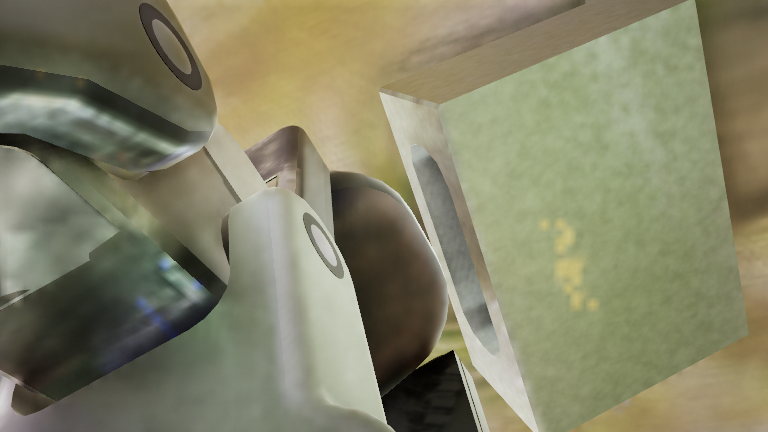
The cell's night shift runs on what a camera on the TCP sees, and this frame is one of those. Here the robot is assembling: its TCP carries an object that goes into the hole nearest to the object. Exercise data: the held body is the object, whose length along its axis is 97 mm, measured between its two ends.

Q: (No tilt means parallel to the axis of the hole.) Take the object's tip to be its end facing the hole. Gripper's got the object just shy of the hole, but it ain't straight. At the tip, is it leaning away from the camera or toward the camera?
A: Away

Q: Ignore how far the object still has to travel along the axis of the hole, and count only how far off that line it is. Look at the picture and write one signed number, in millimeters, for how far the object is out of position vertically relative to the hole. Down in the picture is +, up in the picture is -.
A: -6 mm

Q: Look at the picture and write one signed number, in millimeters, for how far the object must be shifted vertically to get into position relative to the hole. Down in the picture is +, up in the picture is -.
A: +6 mm

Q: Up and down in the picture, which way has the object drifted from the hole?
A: Up

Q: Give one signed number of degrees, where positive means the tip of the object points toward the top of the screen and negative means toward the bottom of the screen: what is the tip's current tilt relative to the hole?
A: 12.7

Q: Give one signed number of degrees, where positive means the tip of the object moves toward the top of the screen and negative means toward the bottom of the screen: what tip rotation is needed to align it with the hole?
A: -12.7

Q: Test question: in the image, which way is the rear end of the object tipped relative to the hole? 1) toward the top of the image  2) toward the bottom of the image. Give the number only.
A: 2
